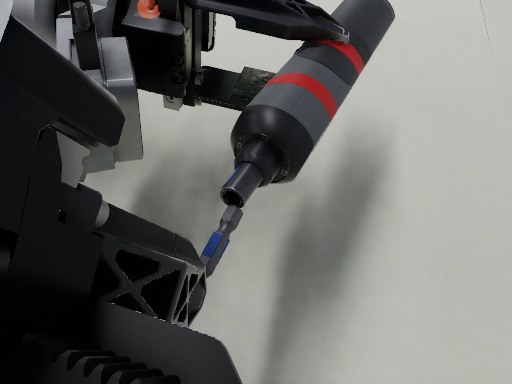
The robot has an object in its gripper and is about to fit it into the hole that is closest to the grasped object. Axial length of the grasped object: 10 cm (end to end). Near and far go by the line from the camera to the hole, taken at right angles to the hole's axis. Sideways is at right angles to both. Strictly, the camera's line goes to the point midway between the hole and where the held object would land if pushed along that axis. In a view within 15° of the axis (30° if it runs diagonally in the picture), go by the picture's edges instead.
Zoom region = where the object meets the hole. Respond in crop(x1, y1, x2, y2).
crop(160, 180, 270, 290)
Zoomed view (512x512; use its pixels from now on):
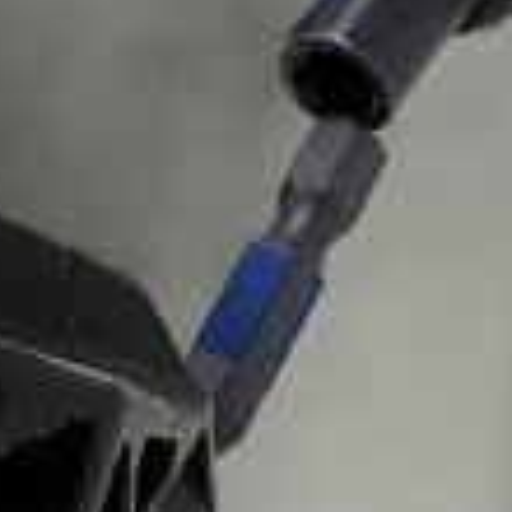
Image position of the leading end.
(353, 138)
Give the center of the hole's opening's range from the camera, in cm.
16.2 cm
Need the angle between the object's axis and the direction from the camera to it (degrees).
61
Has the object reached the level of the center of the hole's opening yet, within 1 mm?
Yes
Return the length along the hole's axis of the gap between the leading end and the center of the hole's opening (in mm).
0.5
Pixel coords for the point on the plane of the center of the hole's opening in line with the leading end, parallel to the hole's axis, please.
(356, 134)
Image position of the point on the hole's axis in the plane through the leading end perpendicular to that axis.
(331, 89)
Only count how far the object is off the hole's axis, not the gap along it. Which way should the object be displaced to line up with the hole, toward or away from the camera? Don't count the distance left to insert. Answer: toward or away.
toward
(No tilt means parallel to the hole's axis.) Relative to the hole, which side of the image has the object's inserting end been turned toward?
Left
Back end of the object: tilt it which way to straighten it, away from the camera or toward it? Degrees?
Toward the camera, 8°
